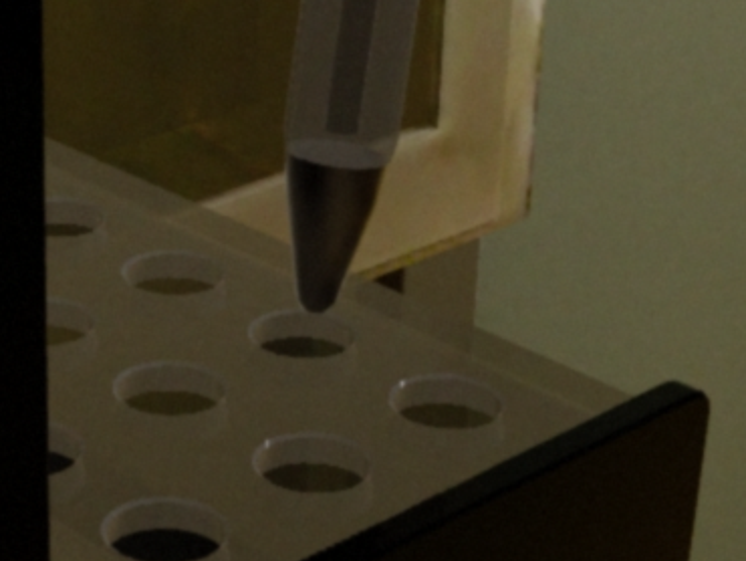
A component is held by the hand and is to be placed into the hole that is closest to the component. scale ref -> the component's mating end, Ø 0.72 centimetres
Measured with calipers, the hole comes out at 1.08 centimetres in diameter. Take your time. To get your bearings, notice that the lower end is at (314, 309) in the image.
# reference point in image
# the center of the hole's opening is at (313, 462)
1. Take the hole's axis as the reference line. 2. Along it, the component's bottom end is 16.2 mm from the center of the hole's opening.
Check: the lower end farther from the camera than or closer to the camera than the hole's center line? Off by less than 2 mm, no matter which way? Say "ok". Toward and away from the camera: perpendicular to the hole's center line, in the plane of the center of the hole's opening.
ok
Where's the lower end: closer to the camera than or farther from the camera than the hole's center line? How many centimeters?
0.05 cm farther
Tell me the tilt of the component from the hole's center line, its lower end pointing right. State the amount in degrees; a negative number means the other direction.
-6
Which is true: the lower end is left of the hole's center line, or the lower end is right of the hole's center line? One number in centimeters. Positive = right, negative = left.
-0.04
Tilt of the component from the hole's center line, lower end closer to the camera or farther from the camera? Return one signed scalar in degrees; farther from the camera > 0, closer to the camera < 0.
-8
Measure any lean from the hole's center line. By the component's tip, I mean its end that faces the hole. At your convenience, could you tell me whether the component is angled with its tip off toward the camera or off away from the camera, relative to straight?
Toward
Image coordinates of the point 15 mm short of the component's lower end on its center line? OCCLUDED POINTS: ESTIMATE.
(337, 153)
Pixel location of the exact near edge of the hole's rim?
(312, 491)
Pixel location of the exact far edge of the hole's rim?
(314, 434)
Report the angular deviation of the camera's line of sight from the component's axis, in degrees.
72
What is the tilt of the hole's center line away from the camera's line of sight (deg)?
60
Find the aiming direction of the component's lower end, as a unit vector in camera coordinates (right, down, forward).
[-0.11, 0.92, 0.37]
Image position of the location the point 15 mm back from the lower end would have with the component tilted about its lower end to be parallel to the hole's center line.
(319, 159)
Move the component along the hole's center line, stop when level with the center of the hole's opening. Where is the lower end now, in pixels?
(309, 460)
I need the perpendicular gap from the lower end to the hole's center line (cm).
0.06
